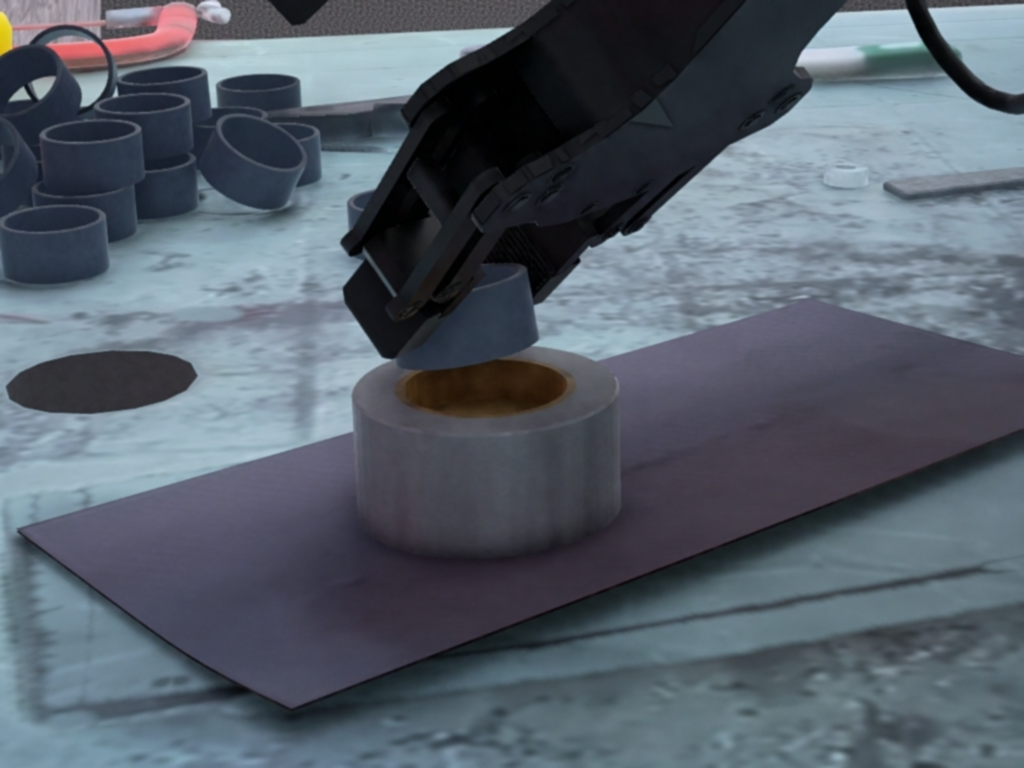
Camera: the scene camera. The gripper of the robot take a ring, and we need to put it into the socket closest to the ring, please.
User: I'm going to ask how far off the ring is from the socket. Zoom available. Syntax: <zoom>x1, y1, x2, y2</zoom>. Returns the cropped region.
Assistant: <zoom>260, 140, 640, 520</zoom>
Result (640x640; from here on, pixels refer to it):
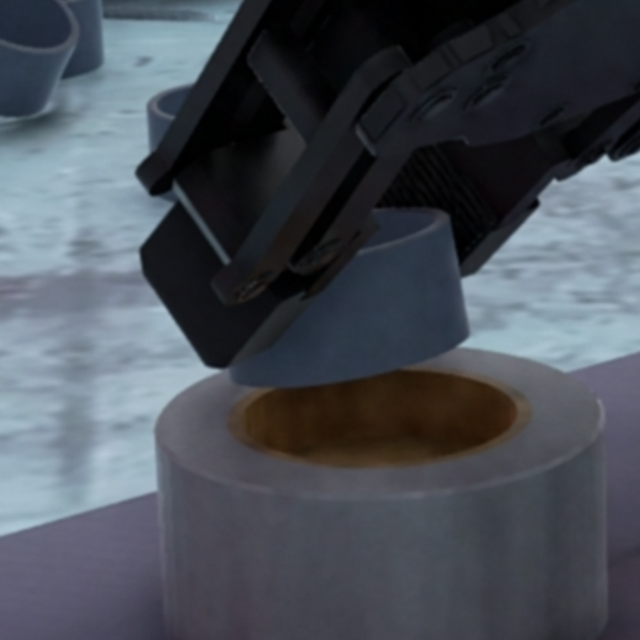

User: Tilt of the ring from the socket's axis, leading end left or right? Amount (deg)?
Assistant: 8 degrees right

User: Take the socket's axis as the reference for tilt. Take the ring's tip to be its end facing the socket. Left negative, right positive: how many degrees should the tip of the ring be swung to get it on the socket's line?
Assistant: -8°
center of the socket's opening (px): [379, 414]
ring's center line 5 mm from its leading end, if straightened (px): [348, 314]

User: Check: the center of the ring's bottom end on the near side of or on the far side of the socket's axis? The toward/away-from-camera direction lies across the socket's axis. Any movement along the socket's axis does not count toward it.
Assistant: far side
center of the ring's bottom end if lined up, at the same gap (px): [378, 374]
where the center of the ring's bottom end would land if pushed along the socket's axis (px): [351, 393]
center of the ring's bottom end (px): [349, 353]

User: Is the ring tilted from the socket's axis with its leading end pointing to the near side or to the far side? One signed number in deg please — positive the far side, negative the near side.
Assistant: -7

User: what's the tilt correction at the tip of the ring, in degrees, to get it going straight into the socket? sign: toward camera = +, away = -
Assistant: -7°
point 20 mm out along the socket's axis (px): [373, 254]
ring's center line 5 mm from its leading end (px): [342, 313]

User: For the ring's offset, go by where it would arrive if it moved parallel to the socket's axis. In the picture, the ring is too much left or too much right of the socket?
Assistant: Too much left

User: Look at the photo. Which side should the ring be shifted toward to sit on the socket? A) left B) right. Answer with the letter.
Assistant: B
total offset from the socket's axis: 8.7 mm
